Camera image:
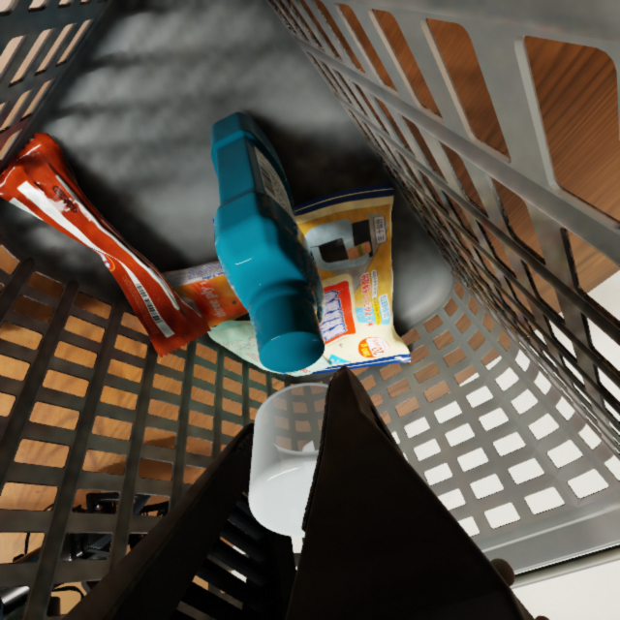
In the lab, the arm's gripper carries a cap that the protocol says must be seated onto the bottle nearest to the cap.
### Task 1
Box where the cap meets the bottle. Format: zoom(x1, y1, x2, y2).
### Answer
zoom(100, 240, 400, 540)
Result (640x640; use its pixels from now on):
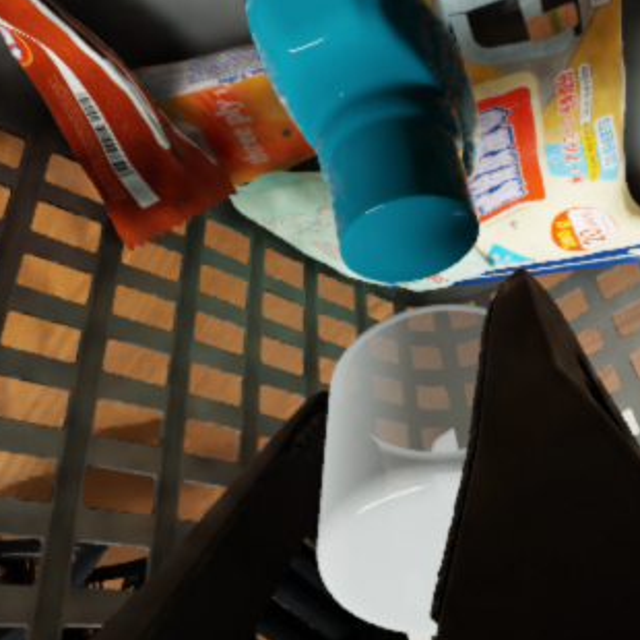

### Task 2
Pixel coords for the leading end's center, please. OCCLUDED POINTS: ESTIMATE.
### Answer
[442, 385]

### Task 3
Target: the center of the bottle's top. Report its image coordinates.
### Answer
[411, 246]

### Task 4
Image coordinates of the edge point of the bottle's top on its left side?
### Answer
[341, 262]

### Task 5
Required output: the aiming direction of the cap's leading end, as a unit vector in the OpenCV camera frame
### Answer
[-0.08, -0.51, 0.86]

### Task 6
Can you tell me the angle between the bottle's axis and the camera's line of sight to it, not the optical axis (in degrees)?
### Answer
55°

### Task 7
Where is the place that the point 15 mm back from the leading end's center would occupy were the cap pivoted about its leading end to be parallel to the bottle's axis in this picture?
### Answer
[465, 489]

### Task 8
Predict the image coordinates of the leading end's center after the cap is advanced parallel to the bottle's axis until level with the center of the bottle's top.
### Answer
[408, 227]

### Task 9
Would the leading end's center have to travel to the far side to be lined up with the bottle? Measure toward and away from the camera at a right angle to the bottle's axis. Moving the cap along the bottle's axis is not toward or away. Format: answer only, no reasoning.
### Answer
Yes

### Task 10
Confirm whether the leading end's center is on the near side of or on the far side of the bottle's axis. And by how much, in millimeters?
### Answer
Near side, 5.8 mm

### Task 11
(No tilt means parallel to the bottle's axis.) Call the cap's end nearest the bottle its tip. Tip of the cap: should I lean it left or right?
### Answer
Left.

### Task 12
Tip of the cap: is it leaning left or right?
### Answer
Right.

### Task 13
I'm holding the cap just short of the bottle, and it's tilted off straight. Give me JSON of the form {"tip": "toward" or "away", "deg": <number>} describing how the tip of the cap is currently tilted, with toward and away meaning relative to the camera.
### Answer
{"tip": "away", "deg": 17}
